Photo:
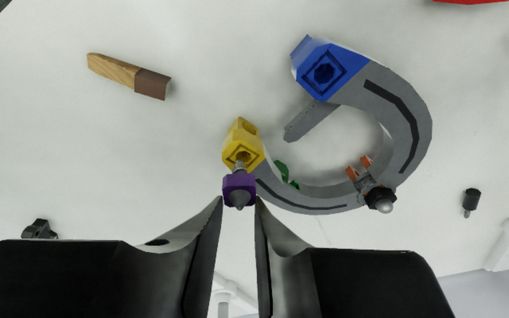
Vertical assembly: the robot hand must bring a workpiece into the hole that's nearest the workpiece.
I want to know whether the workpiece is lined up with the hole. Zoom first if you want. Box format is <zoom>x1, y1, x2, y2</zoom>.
<zoom>190, 120, 290, 220</zoom>
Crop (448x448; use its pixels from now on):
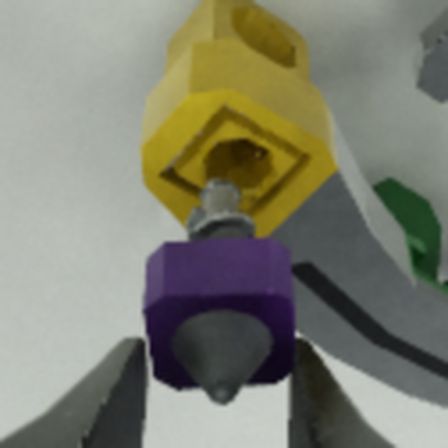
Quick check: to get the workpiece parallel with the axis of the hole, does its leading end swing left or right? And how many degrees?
right, 1 degree
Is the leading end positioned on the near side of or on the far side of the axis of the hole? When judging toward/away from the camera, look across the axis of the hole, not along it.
near side
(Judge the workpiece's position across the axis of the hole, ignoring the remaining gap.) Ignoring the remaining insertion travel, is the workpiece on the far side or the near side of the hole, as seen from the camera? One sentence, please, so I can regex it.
It is on the near side.
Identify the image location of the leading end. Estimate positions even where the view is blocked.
[220, 187]
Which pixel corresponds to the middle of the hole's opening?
[237, 167]
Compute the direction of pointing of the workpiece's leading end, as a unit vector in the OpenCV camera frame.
[-0.06, -0.65, 0.76]
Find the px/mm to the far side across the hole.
4.3
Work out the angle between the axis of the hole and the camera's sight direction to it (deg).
40 degrees
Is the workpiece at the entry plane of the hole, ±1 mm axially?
no
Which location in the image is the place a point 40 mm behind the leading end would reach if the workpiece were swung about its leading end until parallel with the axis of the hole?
[215, 377]
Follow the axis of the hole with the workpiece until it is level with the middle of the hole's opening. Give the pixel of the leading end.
[221, 154]
